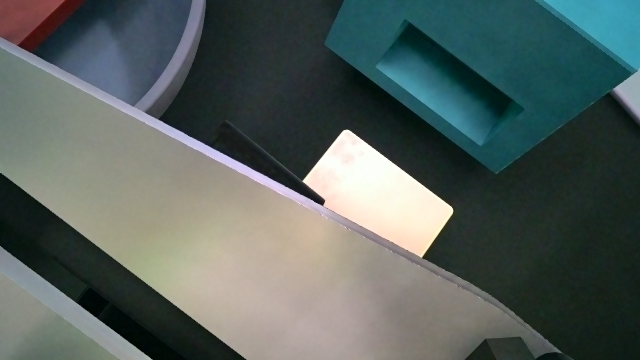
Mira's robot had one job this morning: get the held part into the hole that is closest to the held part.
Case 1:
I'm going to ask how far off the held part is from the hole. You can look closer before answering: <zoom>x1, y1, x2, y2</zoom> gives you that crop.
<zoom>230, 0, 540, 310</zoom>
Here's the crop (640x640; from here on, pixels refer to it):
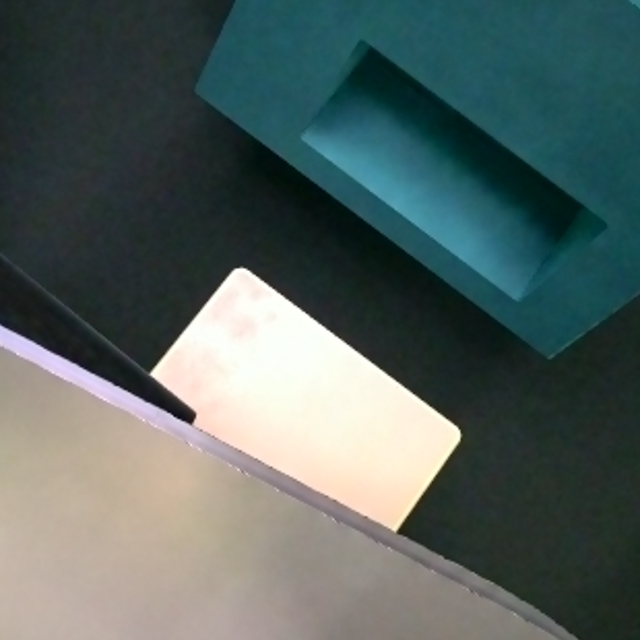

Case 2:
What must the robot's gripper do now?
Swing the held part's back end 12° toward the viewer, pivoting on its leading end. Shift the held part 2.8 mm to the left. Then push it straight in.

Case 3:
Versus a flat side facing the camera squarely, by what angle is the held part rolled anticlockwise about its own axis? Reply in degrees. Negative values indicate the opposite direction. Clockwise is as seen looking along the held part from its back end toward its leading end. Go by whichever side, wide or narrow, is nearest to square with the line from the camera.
-2
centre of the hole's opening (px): (444, 178)
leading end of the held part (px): (336, 363)
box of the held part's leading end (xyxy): [221, 260, 467, 456]
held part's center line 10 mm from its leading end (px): (291, 422)
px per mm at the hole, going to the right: 7.1
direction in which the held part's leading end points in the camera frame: [0.61, -0.77, 0.21]

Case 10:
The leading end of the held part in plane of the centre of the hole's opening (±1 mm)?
no
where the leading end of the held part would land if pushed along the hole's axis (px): (460, 190)
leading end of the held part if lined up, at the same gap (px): (319, 350)
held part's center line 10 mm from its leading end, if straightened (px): (296, 419)
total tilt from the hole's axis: 12°
